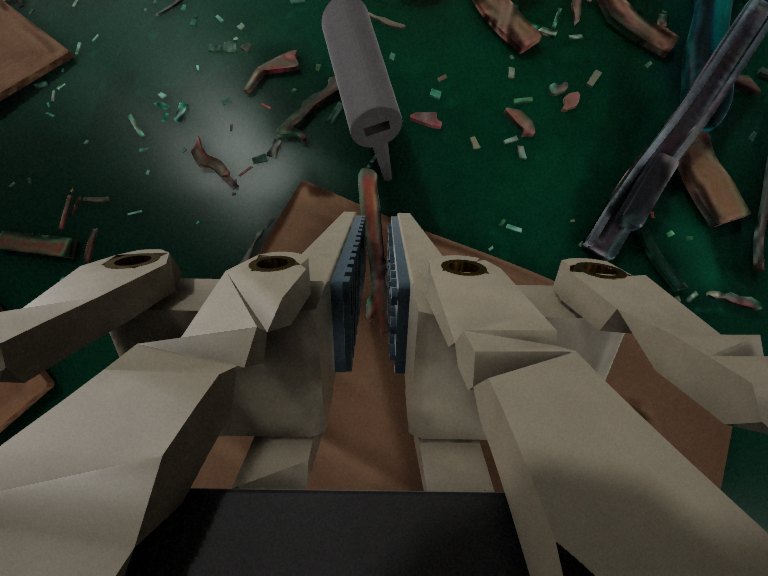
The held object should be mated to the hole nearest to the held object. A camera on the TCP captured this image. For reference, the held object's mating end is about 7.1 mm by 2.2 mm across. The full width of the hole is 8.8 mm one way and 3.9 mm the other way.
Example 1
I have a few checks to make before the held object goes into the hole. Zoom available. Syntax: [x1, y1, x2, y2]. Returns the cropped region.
[220, 40, 430, 250]
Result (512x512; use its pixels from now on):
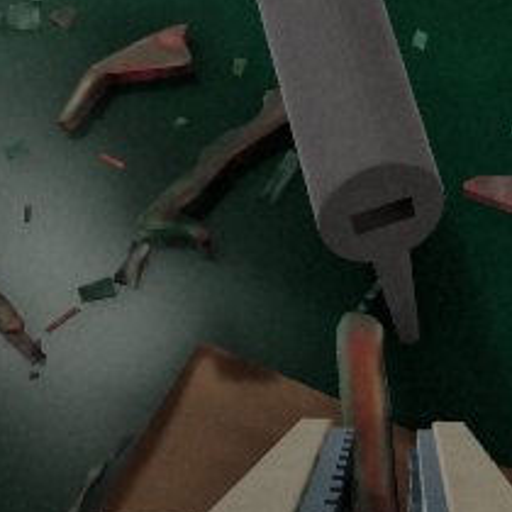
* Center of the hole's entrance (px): (382, 216)
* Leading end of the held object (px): (356, 313)
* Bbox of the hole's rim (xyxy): [348, 196, 415, 236]
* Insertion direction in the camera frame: [-0.25, -0.94, 0.24]
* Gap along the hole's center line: 8 mm
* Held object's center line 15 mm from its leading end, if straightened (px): (381, 404)
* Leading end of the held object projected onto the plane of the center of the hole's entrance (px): (342, 264)
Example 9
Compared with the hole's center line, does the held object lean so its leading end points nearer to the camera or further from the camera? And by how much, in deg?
10 deg nearer
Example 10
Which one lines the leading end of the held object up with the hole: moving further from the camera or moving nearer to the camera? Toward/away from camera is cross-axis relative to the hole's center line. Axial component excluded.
Nearer
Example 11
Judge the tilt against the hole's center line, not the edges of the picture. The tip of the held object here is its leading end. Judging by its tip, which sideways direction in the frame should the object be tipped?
Left
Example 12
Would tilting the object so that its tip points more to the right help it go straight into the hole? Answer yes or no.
no
